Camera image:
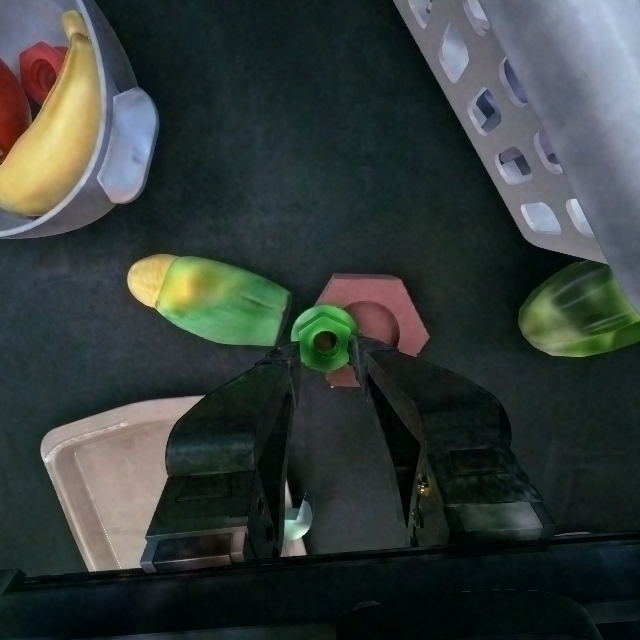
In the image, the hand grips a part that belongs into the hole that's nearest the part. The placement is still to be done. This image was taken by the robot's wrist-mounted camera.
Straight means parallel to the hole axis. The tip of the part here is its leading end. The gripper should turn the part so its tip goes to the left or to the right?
So the tip goes to the right.
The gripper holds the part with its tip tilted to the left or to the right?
The tip is tilted to the left.
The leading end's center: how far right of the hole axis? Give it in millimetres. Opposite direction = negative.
-19.4
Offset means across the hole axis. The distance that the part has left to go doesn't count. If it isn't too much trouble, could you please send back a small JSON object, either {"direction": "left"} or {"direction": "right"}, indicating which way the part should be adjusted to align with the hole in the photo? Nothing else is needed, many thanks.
{"direction": "right"}
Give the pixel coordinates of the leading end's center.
[324, 338]
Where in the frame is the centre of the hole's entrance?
[364, 335]
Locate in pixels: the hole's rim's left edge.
[329, 339]
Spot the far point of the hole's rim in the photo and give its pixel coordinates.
[367, 368]
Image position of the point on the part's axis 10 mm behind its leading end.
[325, 343]
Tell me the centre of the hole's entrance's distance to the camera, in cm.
16.0 cm
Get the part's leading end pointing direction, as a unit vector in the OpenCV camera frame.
[-0.01, -0.17, 0.98]
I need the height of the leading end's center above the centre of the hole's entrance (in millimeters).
1.1
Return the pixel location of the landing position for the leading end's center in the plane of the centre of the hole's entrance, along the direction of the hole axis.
[324, 337]
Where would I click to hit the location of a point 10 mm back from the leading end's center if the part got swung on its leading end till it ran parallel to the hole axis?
[324, 344]
